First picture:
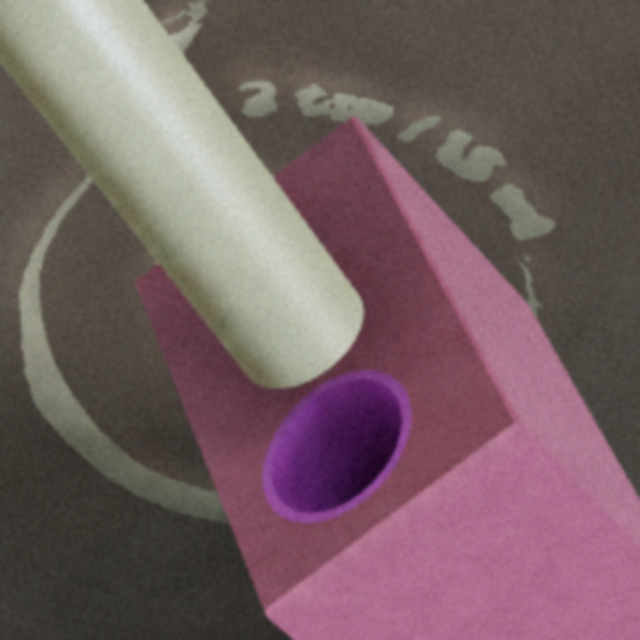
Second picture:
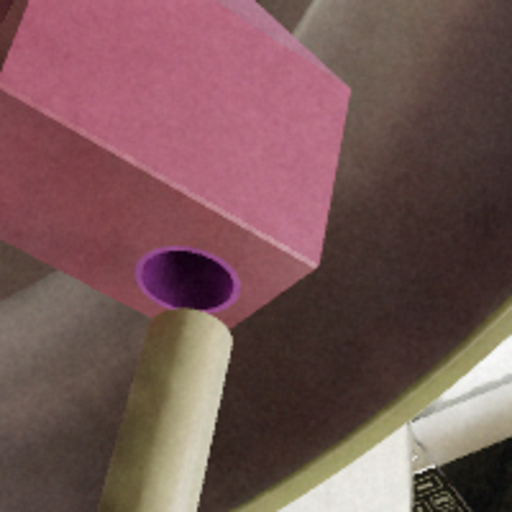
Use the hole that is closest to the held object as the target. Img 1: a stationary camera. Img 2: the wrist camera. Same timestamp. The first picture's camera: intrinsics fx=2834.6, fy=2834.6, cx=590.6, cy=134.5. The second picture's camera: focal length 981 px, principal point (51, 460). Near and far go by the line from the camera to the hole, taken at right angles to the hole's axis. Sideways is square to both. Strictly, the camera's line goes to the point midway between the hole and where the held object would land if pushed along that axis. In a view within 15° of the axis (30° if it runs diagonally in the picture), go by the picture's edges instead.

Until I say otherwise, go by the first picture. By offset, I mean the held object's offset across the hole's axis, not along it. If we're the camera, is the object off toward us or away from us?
toward us

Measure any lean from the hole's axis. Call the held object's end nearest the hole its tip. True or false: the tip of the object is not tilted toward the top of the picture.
True

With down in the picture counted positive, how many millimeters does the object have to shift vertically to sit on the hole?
4.2 mm

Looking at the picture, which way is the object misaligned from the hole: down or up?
Up
